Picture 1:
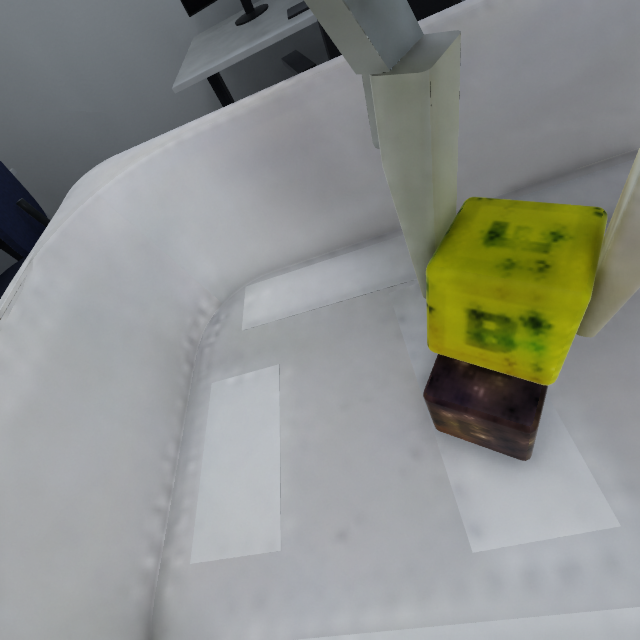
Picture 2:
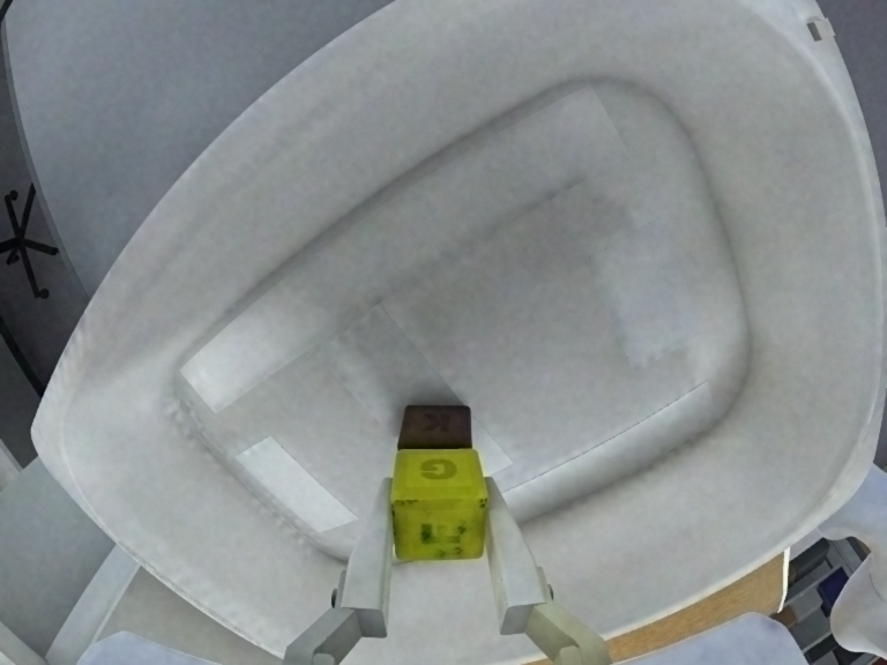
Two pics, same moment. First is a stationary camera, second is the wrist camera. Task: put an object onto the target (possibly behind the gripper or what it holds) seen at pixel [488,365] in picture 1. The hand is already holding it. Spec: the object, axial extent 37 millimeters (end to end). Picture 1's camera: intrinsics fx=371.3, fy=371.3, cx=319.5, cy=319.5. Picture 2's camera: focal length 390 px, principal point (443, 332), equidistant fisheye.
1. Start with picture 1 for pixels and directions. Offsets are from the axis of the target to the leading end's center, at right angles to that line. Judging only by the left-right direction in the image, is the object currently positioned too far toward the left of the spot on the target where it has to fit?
No

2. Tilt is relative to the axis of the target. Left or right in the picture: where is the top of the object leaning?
Right

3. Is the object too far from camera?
Yes

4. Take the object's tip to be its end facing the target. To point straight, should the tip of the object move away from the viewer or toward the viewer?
away
